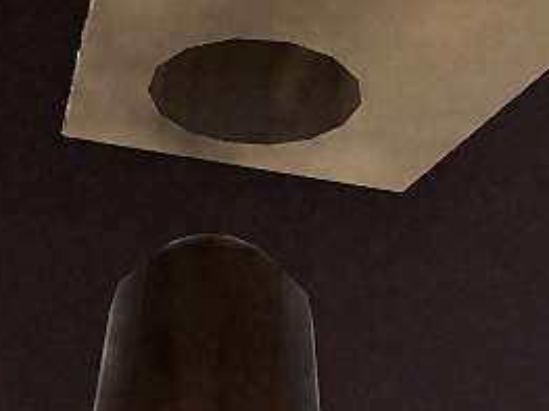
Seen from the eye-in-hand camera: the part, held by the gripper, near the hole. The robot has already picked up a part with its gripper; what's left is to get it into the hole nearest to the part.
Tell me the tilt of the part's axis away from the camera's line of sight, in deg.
53 deg
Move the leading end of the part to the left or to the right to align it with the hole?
right
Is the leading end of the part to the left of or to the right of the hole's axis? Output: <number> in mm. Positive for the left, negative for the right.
5
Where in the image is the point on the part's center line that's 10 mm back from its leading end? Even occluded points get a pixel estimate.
(209, 343)
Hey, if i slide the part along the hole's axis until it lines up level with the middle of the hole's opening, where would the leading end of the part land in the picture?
(219, 143)
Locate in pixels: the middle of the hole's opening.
(253, 97)
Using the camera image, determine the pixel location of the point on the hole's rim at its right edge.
(361, 102)
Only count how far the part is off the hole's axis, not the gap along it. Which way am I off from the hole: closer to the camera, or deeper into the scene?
Deeper into the scene.
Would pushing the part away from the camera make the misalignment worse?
Yes
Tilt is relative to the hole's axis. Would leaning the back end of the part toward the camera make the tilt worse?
Yes
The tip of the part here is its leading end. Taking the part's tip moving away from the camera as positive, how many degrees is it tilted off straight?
21°
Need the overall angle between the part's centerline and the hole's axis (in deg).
21 deg
